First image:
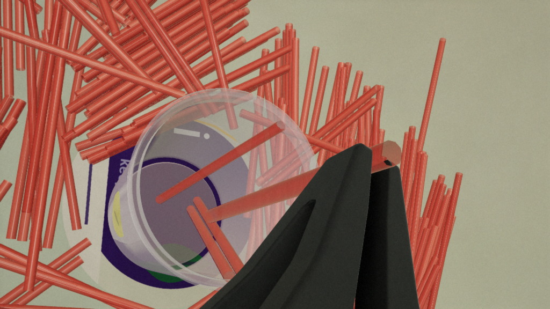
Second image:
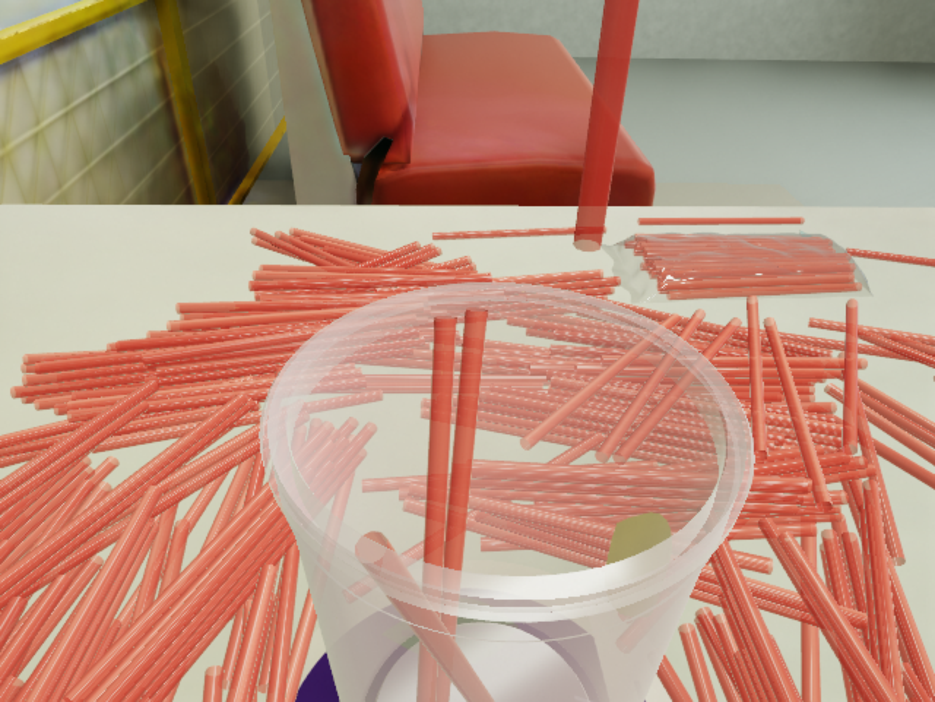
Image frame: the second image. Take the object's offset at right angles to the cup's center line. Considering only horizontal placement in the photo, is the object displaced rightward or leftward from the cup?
It's displaced rightward.

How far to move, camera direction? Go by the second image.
21 mm toward the camera.
